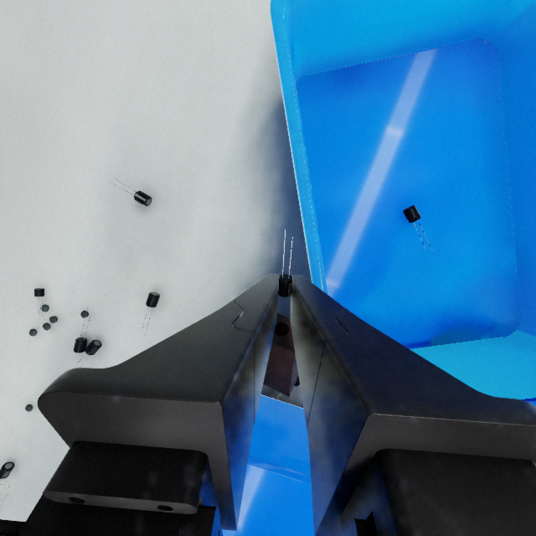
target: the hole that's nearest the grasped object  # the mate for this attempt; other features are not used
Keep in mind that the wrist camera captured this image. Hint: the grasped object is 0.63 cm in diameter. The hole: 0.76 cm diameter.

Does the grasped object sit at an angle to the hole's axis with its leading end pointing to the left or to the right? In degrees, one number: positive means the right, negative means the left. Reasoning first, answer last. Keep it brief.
Leading end at [284, 293]
20 mm back along its center line: [287, 251]
If it were straight, that would be at [287, 254]
The difference has a component of 0.4 px to the right
At about 2.7 px/mm, that's 0.4 / 2.7 = 0.1 mm
Its back end leans asin(0.1 / 20) = 0° that way
Answer: 0
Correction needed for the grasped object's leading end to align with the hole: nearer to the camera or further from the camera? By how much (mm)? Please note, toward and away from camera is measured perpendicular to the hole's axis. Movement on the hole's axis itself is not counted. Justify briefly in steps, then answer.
Leading end at [284, 293], hole at [281, 329]
Gap along the axis ≈ 21.8 mm
Pushed straight in, it lands at [282, 326]
Its miss has a component of 2.7 px further from the camera
Scale that way ≈ 1.74 px/mm
Offset = 2.7 / 1.74 = 1.6 mm
Answer: 1.6 mm nearer
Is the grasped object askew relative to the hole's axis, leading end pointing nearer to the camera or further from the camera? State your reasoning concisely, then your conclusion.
If it were straight, the grasped object would be seen about 45° from end-on
It's seen about 52° from end-on
Its back end leans 52 - 45 = 7° further from the camera, so its leading end points nearer to the camera
Answer: Nearer
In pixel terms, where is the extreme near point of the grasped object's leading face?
[284, 298]
